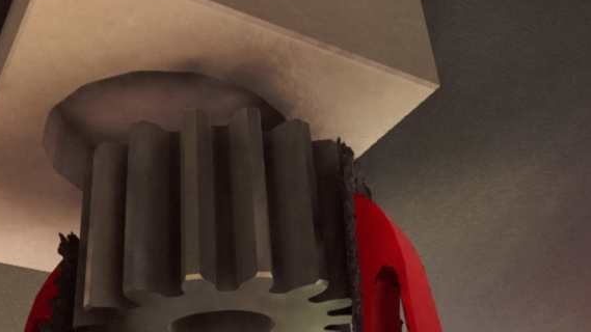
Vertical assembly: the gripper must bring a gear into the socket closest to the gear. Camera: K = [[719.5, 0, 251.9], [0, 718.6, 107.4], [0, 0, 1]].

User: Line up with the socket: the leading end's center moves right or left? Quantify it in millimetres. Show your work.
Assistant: Leading end at [216, 176], socket at [170, 151]
Gap along the axis ≈ 7.7 mm
Pushed straight in, it lands at [216, 138]
Its miss has a component of 46.0 px right
Scale that way ≈ 5.75 px/mm
Offset = 46.0 / 5.75 = 8.0 mm
Final answer: 8.0 mm left
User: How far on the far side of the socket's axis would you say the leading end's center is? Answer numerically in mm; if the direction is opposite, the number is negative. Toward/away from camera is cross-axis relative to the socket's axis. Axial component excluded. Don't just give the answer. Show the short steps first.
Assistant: Leading end at [216, 176], socket at [170, 151]
Gap along the axis ≈ 7.7 mm
Pushed straight in, it lands at [216, 138]
Its miss has a component of 14.9 px toward the camera
Scale that way ≈ 3.28 px/mm
Offset = 14.9 / 3.28 = 4.5 mm
Final answer: -4.5
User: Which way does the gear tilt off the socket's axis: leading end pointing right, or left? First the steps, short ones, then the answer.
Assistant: Leading end at [216, 176]
20 mm back along its center line: [220, 293]
If it were straight, that would be at [214, 290]
The difference has a component of 6.6 px right
At about 6.68 px/mm, that's 6.6 / 6.68 = 1.0 mm
Its back end leans asin(1.0 / 20) = 3° that way, so its leading end points left
Final answer: left
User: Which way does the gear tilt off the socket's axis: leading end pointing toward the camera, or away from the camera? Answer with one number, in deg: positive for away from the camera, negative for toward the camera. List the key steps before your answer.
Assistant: Leading end at [216, 176]
20 mm back along its center line: [220, 293]
If it were straight, that would be at [214, 290]
The difference has a component of 3.8 px away from the camera
At about 2.77 px/mm, that's 3.8 / 2.77 = 1.4 mm
Its back end leans asin(1.4 / 20) = 4° that way, so its leading end points toward the camera
Final answer: -4
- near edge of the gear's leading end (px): [223, 104]
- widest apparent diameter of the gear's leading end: 259 px
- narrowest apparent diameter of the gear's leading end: 123 px
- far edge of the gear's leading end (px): [210, 229]
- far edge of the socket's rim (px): [170, 213]
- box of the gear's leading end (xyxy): [84, 105, 343, 229]
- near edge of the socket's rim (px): [169, 69]
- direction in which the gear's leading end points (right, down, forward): [-0.06, -0.83, 0.55]
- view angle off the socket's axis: 56°
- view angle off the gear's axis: 62°
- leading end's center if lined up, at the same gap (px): [167, 189]
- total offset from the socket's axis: 9.2 mm
